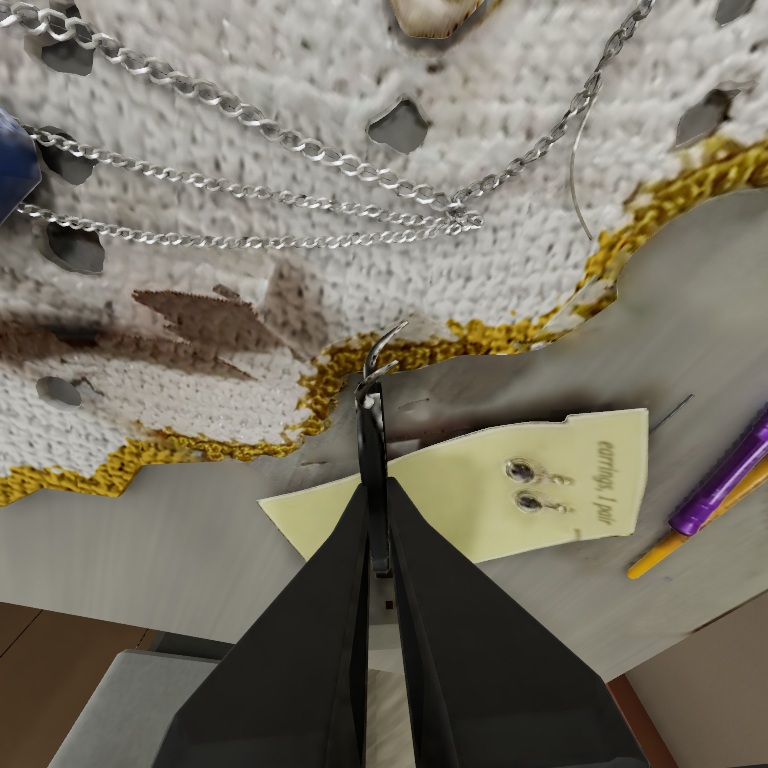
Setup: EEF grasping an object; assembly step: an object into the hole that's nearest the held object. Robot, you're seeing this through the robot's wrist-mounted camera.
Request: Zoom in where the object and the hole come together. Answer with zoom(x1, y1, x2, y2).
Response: zoom(320, 500, 420, 600)
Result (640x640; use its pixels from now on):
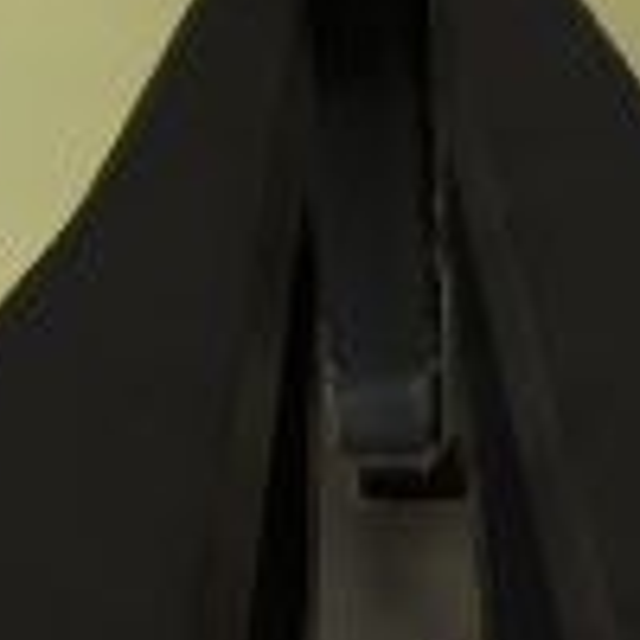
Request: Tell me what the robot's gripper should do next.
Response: Tilt the object's tail end 3° right and 7° away from the camera, pivoting on its leading end. Turn it 8° counterclockwise, as seen from its tail end. Move the object 2.7 mm right and 1.0 mm away from the camera. Then guide it straight in.
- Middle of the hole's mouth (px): (427, 468)
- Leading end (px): (392, 464)
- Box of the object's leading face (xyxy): [347, 448, 437, 480]
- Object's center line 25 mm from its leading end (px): (382, 288)
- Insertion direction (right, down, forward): [-0.04, 0.90, 0.44]
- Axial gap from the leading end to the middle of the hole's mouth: 1.8 mm
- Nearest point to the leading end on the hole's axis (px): (428, 454)
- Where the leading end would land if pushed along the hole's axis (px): (391, 478)
